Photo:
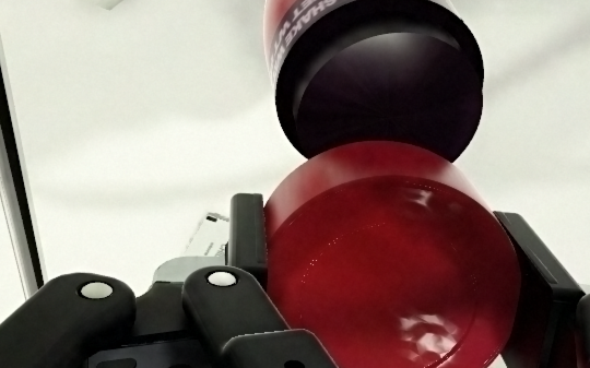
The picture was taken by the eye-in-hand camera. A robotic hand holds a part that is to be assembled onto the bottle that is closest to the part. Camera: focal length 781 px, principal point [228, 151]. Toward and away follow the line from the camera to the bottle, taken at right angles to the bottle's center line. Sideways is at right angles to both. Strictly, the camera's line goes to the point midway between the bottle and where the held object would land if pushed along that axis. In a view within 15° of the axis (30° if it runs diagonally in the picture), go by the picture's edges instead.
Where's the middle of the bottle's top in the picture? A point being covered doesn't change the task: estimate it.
[389, 117]
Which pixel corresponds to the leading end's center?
[372, 252]
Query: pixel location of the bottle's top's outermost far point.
[412, 187]
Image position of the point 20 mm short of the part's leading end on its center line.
[386, 302]
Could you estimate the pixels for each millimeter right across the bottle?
4.5
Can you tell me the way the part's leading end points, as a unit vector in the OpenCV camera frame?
[0.04, -0.33, 0.94]
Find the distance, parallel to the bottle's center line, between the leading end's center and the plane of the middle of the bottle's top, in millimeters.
27.6 mm
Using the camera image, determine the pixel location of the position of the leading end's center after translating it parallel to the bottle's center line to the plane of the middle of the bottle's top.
[349, 175]
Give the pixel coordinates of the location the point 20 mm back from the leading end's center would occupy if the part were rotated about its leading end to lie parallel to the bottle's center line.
[393, 324]
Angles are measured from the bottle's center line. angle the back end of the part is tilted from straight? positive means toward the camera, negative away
+16°
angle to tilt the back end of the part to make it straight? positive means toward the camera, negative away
-16°
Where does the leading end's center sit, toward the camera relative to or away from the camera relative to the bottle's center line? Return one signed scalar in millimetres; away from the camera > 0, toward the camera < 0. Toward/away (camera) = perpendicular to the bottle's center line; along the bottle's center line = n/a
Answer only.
11.9
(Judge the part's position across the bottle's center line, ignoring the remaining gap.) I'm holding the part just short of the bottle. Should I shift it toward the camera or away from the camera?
I should shift it toward the camera.
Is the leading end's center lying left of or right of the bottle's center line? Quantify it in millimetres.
Left, 13.0 mm
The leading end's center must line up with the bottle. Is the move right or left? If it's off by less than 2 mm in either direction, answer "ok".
Right
